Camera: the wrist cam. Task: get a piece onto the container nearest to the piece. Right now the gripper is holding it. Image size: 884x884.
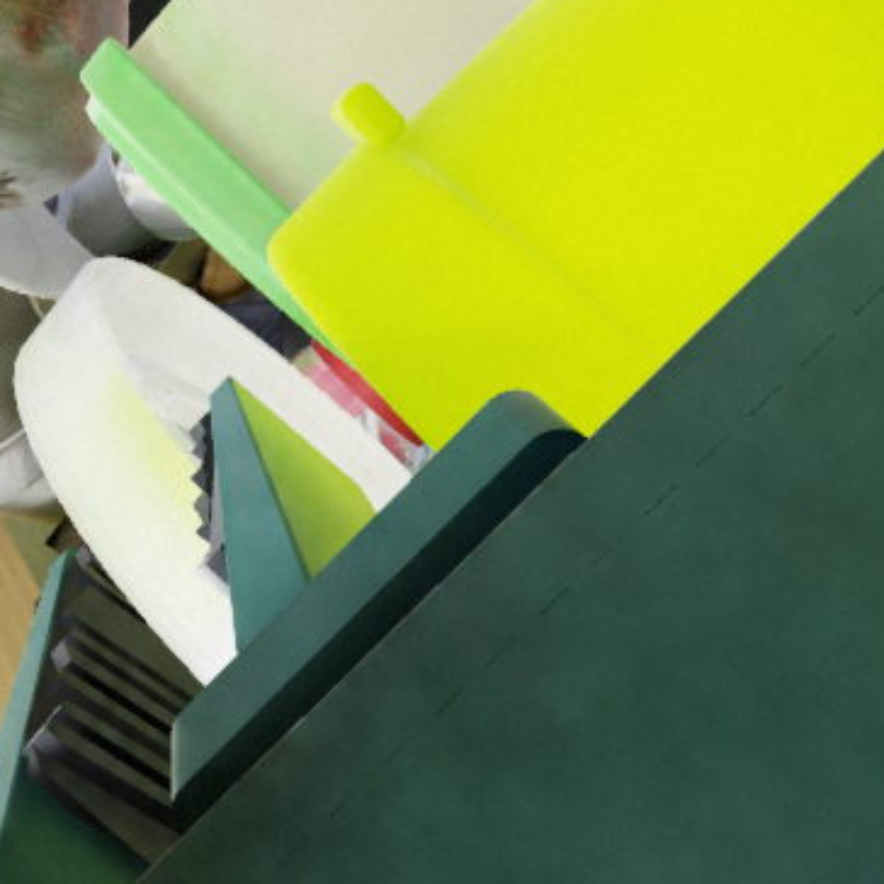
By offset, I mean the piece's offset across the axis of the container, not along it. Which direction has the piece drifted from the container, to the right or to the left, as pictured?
It has drifted to the left.
